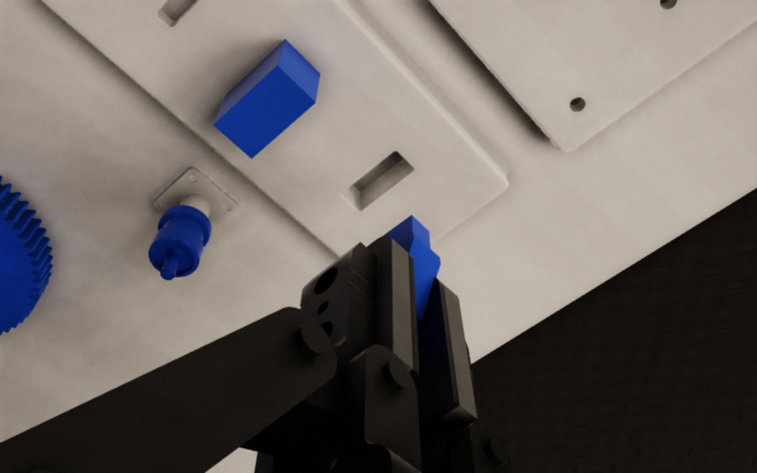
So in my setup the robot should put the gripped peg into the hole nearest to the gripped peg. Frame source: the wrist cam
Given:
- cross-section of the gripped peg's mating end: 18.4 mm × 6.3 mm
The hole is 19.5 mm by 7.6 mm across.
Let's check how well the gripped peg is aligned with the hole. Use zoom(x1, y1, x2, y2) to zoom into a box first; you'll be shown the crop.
zoom(260, 70, 490, 300)
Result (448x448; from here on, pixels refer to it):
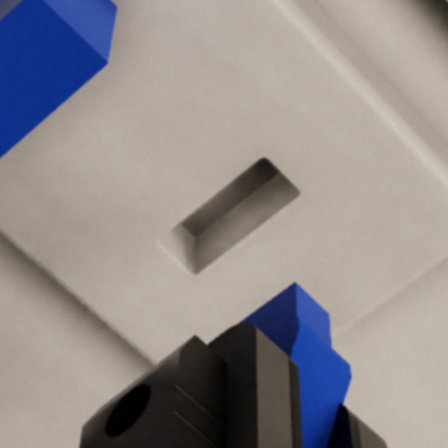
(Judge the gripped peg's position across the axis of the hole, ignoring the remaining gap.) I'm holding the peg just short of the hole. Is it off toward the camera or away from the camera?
It's off away from the camera.
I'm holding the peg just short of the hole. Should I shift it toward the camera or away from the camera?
I should shift it toward the camera.
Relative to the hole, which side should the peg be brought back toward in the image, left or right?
Left
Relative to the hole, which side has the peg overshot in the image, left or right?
Right
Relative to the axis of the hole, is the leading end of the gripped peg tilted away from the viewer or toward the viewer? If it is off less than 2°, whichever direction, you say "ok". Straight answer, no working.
ok
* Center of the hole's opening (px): (228, 217)
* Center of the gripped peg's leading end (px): (254, 340)
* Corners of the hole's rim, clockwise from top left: (156, 241), (263, 156), (301, 193), (194, 276)
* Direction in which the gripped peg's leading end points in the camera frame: [0.01, -0.58, 0.81]
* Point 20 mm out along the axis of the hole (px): (227, 300)
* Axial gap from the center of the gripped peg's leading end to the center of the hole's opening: 25.6 mm
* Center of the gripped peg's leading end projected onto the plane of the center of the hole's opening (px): (251, 230)
